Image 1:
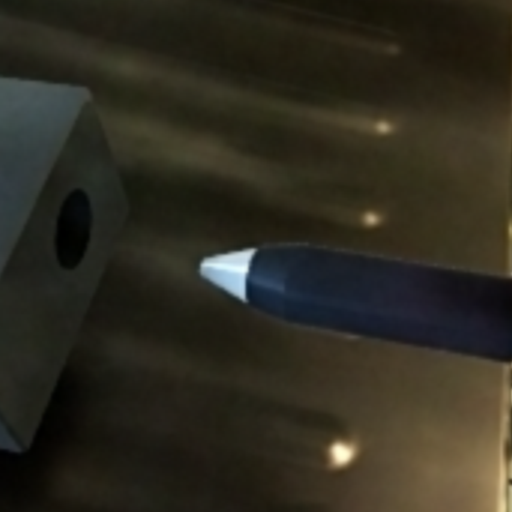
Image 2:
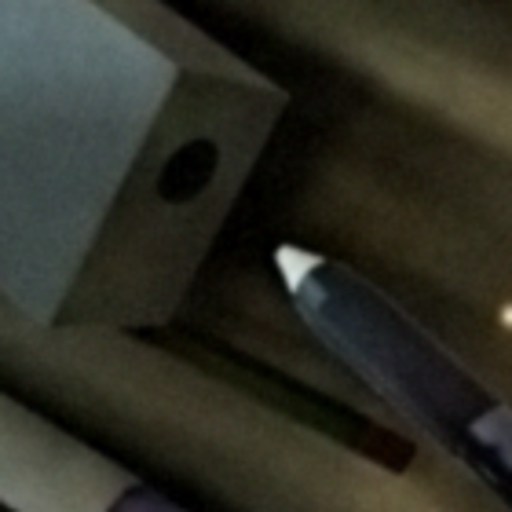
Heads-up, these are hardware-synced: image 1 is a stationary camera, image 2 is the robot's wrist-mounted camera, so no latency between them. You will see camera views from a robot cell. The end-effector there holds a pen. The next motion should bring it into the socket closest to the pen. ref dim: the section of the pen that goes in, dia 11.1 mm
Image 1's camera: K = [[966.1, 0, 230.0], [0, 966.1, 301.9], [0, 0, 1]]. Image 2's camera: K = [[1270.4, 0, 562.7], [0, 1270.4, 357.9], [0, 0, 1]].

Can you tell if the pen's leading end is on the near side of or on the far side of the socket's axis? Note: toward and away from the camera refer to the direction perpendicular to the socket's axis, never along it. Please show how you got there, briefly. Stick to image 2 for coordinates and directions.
Image 2: leading end at (281, 251), socket at (188, 171)
Image 1: leading end at (202, 267), socket at (74, 229)
Let g be the gap along the axis, d the offset away from image 2's camera, and s the offset downward in image 2
s ≈ 1.0 mm
In image 2 it looks 17.9 mm out along the axis: 0.82 g + 0.57 d = 17.9
In image 1 it looks 2.4 mm across the axis (down is positive): 0.8 d + 0.6 s = 2.4
Solving: g = 20.3 mm, d = 2.2 mm
Answer: Far side

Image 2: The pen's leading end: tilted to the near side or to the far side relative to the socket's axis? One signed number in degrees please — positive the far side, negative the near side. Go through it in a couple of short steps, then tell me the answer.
If it were straight, the pen would be seen about 61° from end-on
It's seen about 58° from end-on
Its back end leans 61 - 58 = 3° to the near side, so its leading end points to the far side
Answer: 3

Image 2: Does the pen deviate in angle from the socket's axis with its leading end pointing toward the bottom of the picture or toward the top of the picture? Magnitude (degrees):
4° up
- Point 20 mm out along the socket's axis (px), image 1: (203, 250)
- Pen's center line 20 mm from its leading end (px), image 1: (338, 290)
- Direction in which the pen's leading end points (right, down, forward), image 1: [-0.93, -0.17, 0.33]
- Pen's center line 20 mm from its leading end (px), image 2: (368, 330)
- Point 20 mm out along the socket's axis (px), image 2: (279, 241)
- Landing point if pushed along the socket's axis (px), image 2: (191, 181)
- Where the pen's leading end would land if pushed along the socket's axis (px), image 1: (73, 246)

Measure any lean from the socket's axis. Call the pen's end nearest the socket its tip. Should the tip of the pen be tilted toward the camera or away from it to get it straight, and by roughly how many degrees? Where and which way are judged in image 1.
Toward the camera, 4°

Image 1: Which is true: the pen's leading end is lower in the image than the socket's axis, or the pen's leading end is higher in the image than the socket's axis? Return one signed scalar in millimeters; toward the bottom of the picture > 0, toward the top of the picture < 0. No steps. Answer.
2.4
